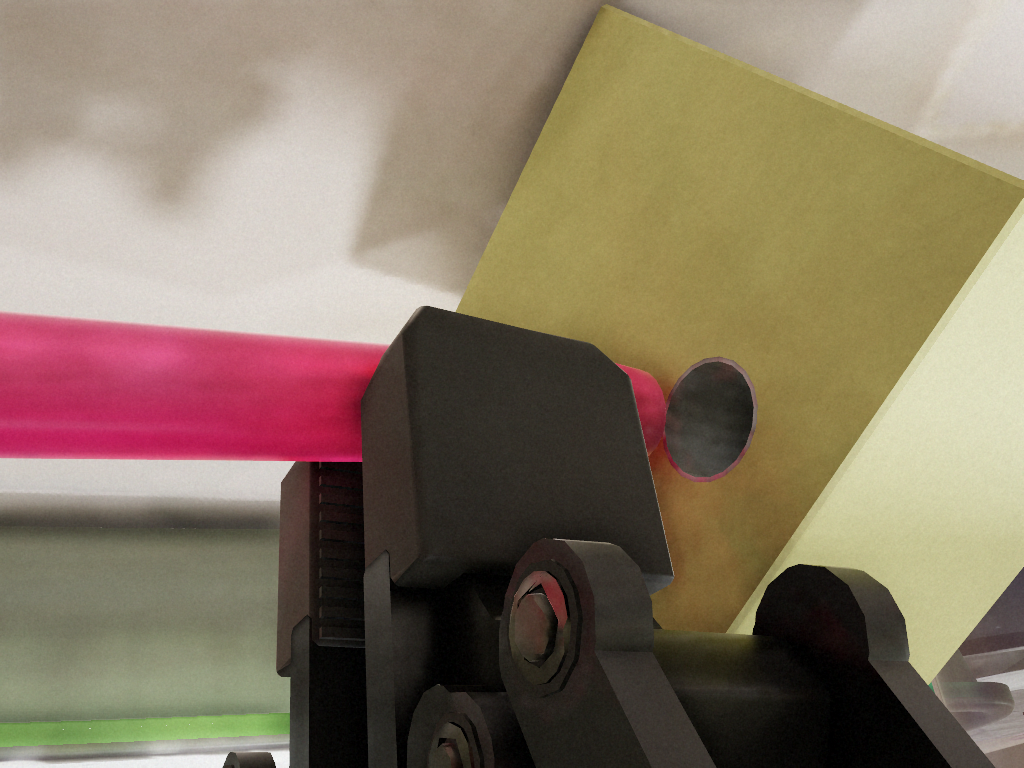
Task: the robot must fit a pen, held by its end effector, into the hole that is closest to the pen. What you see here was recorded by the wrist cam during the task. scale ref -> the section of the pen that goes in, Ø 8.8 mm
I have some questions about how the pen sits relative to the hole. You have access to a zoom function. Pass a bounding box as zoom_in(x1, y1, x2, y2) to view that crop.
zoom_in(500, 260, 800, 560)
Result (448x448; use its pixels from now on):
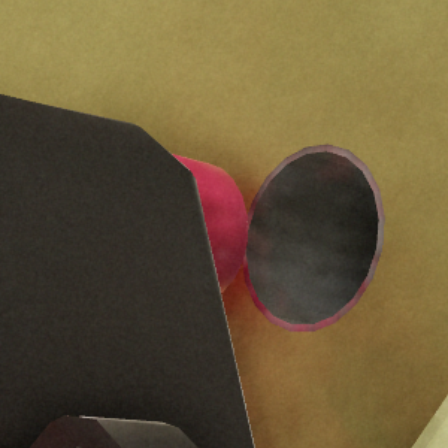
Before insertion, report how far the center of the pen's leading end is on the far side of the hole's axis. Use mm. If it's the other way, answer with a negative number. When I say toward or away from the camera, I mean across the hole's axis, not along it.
6
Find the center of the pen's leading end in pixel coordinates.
[217, 232]
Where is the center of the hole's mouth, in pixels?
[309, 237]
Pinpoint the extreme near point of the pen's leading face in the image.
[264, 244]
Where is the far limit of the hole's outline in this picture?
[249, 223]
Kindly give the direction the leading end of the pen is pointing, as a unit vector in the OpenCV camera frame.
[0.84, 0.05, 0.54]
